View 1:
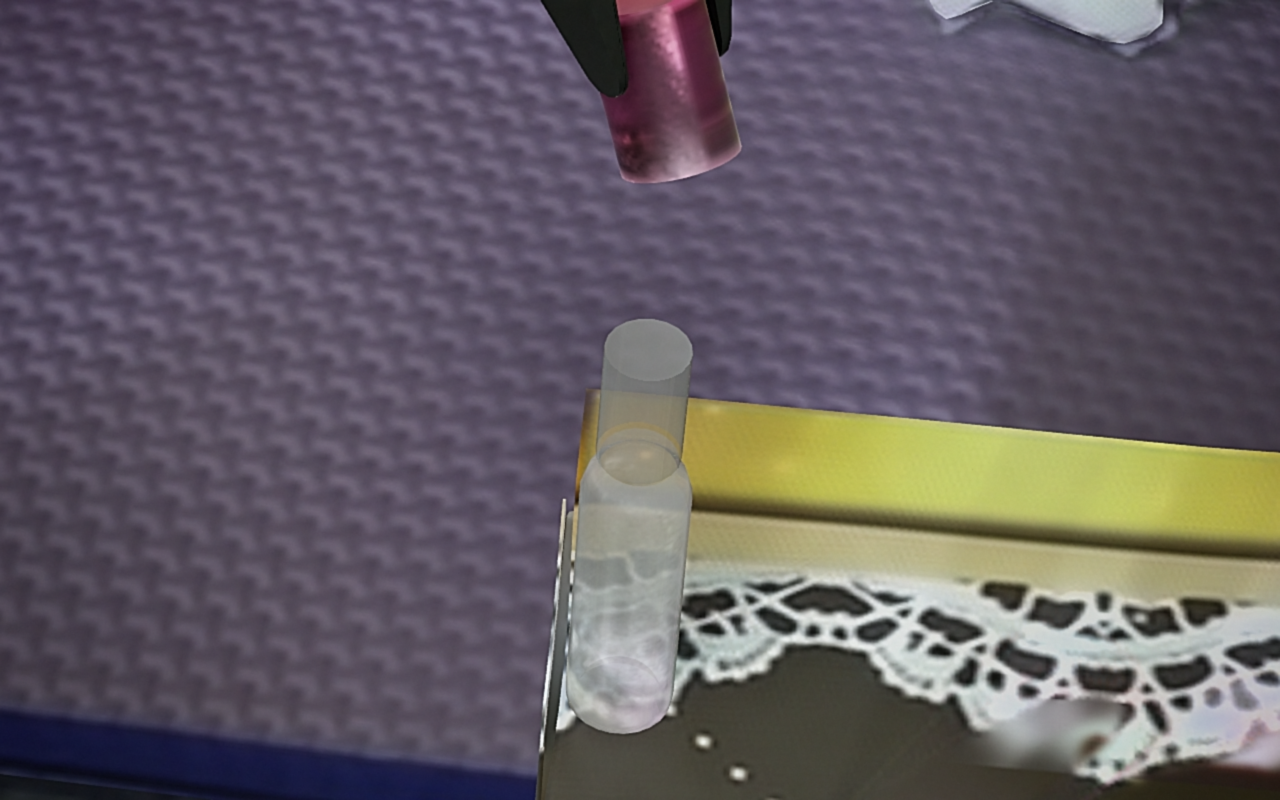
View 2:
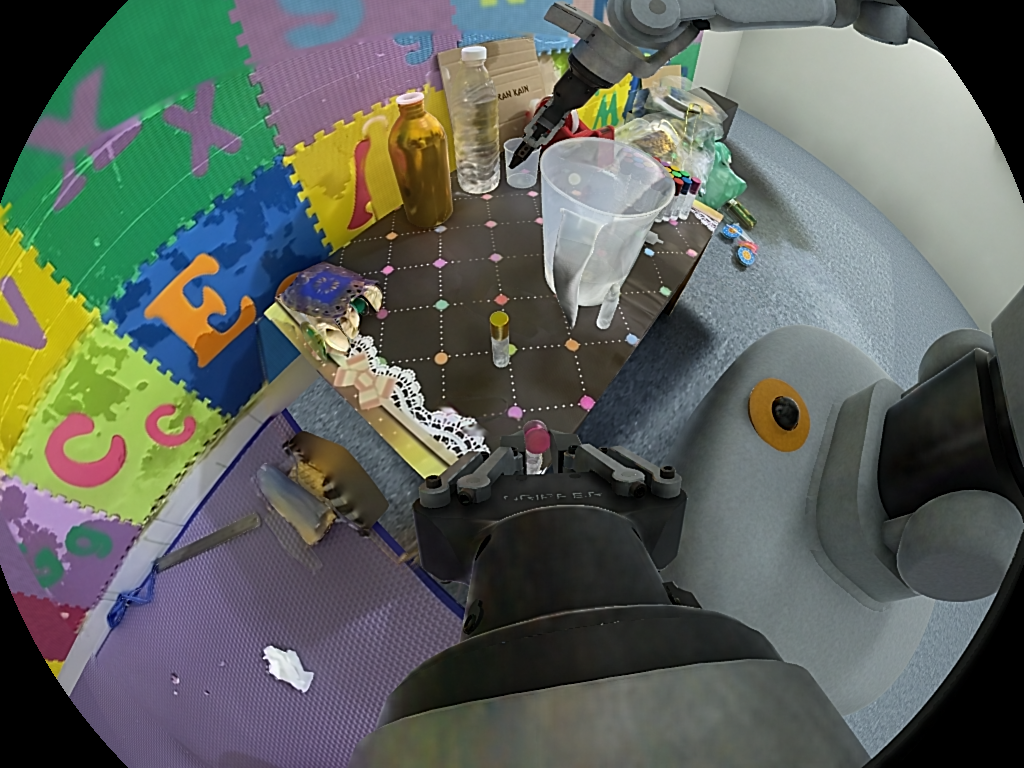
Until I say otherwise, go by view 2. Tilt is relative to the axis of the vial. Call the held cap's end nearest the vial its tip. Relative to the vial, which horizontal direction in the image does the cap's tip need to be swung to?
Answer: Right
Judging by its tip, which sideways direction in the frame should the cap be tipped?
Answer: Right
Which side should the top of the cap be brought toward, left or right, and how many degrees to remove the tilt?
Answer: Left, 6°
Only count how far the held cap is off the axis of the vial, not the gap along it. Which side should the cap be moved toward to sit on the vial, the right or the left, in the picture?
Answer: right
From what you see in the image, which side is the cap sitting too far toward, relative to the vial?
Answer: The left
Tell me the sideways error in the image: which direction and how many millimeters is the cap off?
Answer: Left, 2.0 mm
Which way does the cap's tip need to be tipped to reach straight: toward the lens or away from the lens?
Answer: Toward the lens, by 31°.
